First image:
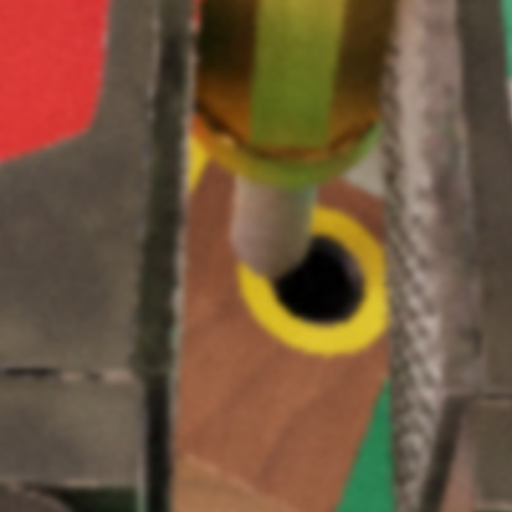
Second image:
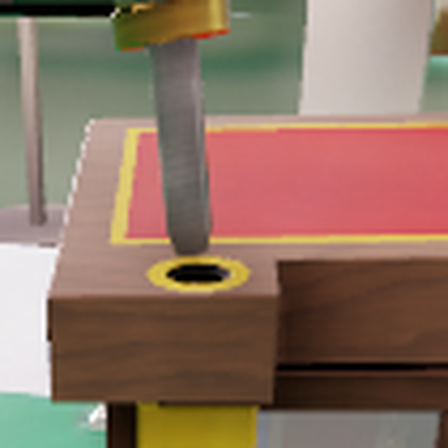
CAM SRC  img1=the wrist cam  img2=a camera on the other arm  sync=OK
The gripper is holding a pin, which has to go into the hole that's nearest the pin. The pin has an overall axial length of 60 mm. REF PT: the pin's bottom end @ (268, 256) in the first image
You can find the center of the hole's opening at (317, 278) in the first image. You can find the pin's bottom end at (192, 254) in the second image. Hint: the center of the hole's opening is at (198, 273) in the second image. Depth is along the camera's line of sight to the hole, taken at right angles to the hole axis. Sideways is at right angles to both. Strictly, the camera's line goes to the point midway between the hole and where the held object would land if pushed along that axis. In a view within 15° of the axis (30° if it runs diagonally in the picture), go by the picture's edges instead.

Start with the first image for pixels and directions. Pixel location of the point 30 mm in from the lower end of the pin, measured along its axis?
(290, 53)
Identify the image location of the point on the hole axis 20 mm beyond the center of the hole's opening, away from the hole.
(401, 150)
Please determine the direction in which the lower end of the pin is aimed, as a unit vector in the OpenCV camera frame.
[-0.03, 0.56, 0.83]
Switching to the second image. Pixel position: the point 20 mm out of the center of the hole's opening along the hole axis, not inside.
(203, 99)
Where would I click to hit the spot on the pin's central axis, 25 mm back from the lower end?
(171, 32)
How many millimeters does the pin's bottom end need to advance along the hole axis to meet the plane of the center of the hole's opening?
1.0 mm
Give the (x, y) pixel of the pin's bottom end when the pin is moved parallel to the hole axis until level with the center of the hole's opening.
(191, 262)
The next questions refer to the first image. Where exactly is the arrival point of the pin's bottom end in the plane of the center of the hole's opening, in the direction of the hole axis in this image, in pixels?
(265, 262)
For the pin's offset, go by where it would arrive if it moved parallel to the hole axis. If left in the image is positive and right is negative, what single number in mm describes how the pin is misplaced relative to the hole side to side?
+4.2 mm
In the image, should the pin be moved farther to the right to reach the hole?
Yes
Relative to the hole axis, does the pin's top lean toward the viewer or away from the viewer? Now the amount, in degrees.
toward, 9°
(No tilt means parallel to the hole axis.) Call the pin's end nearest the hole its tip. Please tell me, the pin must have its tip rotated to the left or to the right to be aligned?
To the left.
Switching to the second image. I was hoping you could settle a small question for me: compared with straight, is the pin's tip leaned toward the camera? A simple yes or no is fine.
Yes
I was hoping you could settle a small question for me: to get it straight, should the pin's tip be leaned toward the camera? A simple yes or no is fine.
No
